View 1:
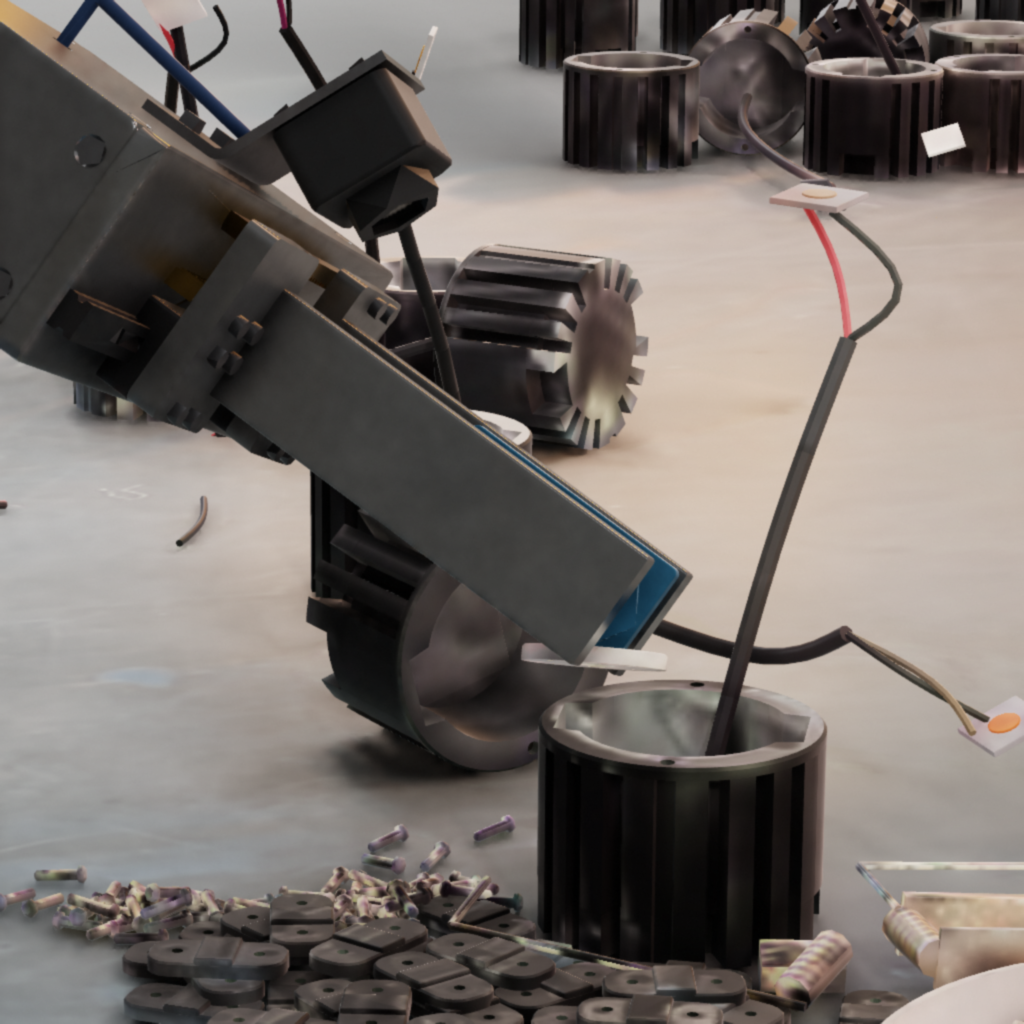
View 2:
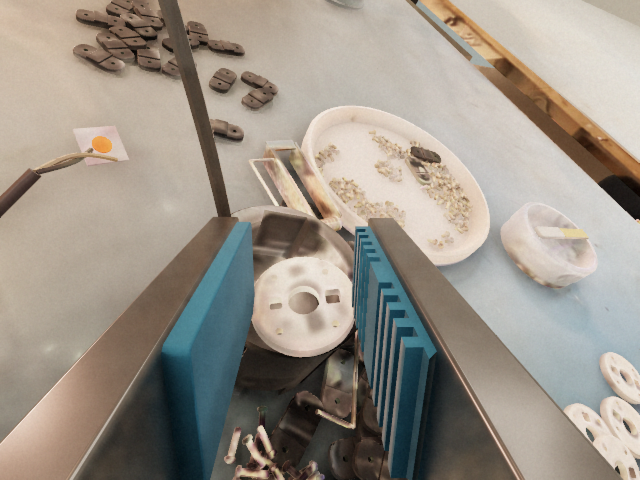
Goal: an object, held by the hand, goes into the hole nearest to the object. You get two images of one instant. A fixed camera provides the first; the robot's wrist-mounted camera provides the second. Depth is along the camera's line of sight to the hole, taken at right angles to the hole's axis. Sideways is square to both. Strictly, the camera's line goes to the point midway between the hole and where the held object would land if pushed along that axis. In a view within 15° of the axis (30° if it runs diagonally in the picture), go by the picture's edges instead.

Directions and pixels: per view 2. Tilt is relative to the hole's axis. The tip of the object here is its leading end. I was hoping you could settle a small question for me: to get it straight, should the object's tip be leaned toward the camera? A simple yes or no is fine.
Yes
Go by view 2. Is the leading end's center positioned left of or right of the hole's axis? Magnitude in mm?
right, 8 mm
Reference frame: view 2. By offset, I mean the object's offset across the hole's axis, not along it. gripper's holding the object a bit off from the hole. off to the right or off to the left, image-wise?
to the right
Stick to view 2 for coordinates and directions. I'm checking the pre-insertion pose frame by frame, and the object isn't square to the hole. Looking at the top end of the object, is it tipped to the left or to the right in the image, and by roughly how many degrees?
To the left, about 17°
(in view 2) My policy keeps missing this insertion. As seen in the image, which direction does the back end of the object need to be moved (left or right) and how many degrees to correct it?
Right, 17 degrees
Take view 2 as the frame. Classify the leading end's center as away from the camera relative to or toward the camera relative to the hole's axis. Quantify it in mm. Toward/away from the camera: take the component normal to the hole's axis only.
toward, 14 mm
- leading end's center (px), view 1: [593, 665]
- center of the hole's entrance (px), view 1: [682, 722]
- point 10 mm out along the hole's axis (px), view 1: [683, 667]
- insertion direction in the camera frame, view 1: [-0.01, 0.97, 0.26]
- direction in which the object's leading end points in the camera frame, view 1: [-0.08, 0.99, -0.08]
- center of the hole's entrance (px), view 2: [289, 270]
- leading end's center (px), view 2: [303, 305]
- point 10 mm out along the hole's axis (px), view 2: [301, 251]
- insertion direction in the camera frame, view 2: [-0.37, 0.59, 0.72]
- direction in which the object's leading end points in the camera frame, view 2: [-0.03, 0.62, 0.79]
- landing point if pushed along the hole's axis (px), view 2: [291, 321]
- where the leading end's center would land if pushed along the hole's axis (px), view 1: [593, 716]
